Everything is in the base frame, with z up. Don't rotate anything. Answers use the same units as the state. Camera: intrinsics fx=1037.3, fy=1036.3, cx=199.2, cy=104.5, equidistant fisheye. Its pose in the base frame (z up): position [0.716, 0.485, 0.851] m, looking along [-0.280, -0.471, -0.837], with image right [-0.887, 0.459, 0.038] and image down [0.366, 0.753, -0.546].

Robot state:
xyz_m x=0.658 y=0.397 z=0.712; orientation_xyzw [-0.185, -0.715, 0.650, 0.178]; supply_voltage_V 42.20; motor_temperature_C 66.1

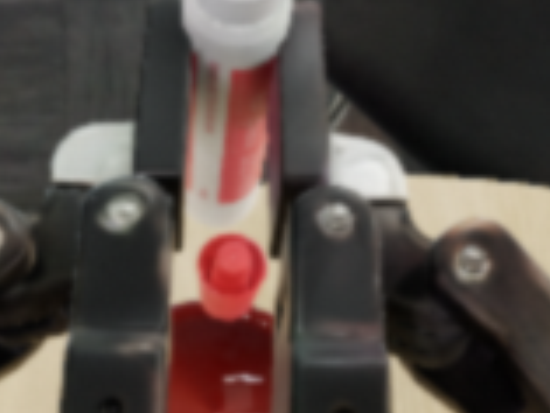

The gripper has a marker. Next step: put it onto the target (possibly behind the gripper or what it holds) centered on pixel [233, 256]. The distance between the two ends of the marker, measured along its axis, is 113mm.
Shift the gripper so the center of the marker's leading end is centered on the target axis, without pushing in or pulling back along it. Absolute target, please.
x=0.652 y=0.400 z=0.712
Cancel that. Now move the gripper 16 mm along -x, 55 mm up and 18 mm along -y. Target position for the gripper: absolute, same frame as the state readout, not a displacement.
x=0.642 y=0.379 z=0.767
